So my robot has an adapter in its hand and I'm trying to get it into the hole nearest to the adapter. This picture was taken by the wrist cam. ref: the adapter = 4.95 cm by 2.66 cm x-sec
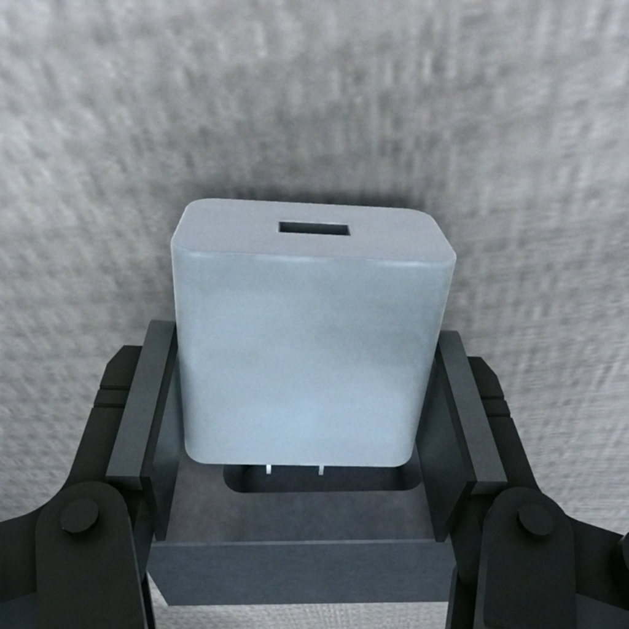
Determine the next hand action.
Tilt the adapter's back end 5 deg to the left and 13 deg toward the viewer, pivoting on its leading end. Shift the adapter 0.0076 m to the right and 0.0103 m away from the viewer. Then guide it straight in.
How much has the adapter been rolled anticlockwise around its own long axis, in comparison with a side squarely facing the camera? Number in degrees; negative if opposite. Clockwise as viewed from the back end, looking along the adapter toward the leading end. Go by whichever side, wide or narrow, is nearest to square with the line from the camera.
4
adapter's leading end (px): (294, 473)
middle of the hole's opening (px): (322, 442)
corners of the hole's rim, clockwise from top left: (231, 400), (411, 397), (427, 490), (220, 493)
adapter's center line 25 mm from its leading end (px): (299, 394)
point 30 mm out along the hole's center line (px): (322, 369)
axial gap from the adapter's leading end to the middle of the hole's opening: 0.0029 m
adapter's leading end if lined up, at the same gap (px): (322, 436)
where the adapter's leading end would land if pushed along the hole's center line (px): (294, 479)
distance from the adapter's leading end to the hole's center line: 0.0128 m
